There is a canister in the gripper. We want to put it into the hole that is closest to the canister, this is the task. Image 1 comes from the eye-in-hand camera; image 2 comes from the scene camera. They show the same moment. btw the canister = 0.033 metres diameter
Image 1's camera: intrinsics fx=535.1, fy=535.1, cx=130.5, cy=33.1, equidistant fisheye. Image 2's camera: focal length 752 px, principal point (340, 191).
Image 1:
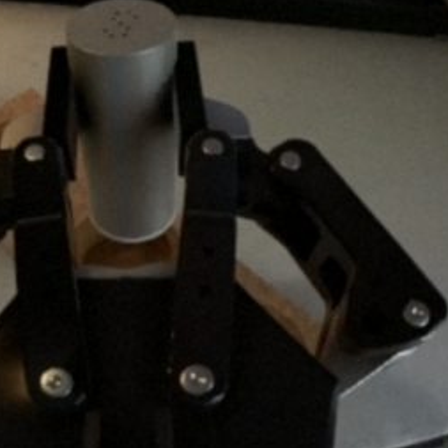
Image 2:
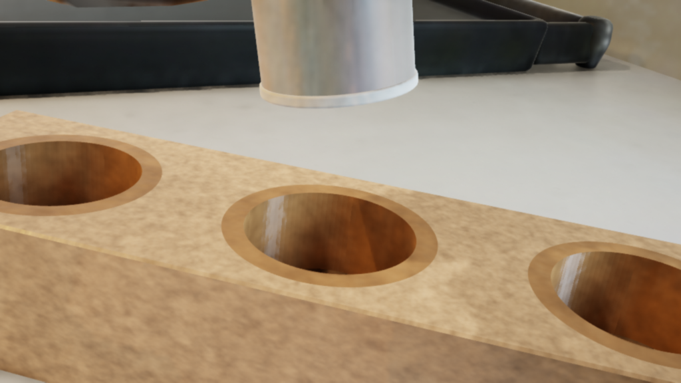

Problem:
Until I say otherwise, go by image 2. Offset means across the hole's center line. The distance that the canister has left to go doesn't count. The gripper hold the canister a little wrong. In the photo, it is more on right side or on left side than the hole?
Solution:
Left side
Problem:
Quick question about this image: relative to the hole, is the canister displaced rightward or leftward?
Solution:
It's displaced leftward.
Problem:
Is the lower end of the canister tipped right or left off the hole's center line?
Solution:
Right
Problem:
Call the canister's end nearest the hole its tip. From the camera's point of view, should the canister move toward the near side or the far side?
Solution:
Toward the near side.
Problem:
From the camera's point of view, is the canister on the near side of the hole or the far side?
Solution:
The far side.
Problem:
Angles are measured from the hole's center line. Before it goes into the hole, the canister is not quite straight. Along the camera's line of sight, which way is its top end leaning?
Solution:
Away from the camera
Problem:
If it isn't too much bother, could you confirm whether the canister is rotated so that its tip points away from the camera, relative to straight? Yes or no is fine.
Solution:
No
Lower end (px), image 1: (132, 208)
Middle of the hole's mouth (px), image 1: (126, 251)
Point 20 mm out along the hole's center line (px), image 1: (131, 229)
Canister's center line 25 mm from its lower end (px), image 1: (129, 161)
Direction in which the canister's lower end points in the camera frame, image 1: [0.05, 0.85, 0.52]
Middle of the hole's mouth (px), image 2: (330, 229)
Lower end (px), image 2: (339, 87)
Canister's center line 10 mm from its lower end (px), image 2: (335, 39)
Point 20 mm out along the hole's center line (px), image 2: (340, 145)
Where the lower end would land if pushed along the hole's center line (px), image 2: (323, 225)
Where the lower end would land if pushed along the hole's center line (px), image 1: (125, 247)
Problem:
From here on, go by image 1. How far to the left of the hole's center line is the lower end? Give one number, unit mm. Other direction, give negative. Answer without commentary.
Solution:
0.9
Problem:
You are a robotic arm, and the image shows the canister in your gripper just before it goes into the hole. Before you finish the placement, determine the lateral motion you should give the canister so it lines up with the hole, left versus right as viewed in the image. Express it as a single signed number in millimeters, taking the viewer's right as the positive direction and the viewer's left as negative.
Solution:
+0.9 mm
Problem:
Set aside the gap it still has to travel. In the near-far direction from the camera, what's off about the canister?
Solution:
It's too far from the camera.
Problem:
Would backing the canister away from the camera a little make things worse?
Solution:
Yes
